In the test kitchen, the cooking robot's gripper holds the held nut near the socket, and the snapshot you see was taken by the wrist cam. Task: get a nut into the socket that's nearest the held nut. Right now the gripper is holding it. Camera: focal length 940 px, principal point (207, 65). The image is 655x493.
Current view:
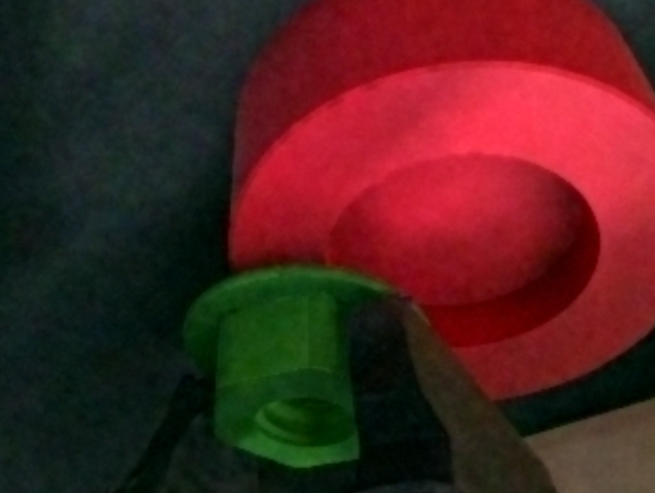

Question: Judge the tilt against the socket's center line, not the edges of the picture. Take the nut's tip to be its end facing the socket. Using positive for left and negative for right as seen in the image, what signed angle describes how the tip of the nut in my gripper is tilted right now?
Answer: -2°
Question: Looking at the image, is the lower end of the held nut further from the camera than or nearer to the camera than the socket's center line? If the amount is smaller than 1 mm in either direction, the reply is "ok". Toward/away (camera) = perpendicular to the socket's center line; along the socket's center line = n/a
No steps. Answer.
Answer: Further
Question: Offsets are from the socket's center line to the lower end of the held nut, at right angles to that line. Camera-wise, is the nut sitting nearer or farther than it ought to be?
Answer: farther
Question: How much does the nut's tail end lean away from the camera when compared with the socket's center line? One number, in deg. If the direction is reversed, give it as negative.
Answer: 9
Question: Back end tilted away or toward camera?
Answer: away
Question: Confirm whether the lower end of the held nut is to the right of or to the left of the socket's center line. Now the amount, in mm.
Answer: Left, 22 mm
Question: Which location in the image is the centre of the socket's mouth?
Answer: (460, 257)
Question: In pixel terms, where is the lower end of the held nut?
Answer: (305, 333)
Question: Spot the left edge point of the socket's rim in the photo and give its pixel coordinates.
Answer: (326, 269)
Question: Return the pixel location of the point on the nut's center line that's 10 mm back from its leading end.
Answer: (305, 400)
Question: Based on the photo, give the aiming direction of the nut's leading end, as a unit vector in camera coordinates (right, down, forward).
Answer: [0.08, -0.67, 0.73]
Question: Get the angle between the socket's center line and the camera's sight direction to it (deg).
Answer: 46 degrees
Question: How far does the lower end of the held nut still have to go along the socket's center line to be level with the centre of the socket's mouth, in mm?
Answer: 3 mm
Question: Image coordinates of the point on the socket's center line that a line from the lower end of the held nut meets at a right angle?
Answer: (464, 273)
